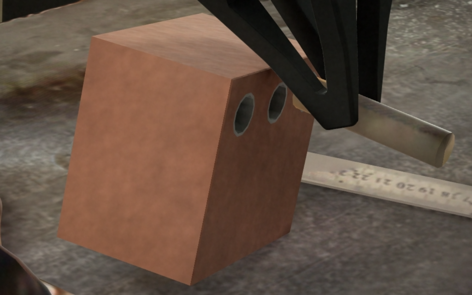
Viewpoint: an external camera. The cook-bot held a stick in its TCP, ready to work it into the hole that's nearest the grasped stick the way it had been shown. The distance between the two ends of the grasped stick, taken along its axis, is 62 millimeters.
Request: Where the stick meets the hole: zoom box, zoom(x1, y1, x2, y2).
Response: zoom(220, 0, 450, 230)
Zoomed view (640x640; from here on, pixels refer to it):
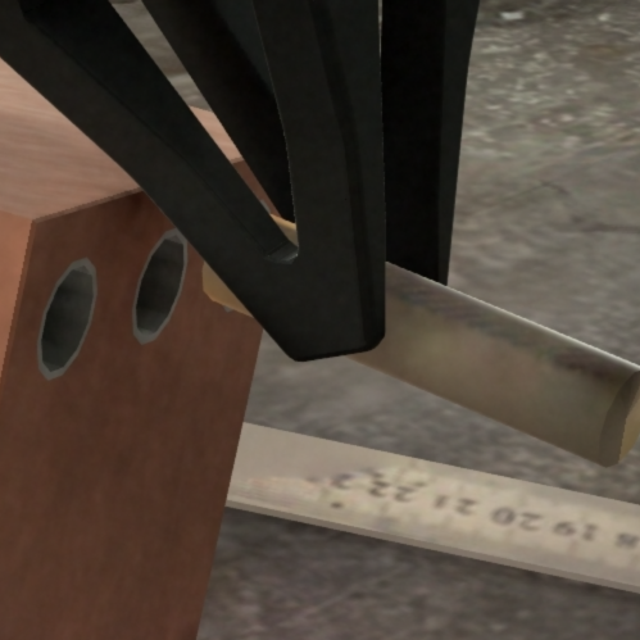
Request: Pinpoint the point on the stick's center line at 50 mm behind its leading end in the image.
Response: [547, 383]
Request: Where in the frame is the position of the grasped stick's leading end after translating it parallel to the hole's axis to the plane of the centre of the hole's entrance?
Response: [166, 232]
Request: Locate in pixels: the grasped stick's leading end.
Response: [230, 252]
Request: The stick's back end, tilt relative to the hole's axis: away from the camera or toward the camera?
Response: Toward
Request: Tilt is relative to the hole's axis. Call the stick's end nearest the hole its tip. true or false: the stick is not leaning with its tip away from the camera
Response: false
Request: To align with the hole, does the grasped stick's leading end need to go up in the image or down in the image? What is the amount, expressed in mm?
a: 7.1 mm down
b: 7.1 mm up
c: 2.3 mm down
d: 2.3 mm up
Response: a
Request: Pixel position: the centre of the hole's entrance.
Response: [160, 285]
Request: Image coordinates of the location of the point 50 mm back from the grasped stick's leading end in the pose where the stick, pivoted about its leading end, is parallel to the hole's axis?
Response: [572, 356]
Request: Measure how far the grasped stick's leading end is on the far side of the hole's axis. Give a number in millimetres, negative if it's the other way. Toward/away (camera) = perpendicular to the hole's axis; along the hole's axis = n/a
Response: -3.7
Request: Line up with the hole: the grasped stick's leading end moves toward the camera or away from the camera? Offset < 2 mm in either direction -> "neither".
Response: Away
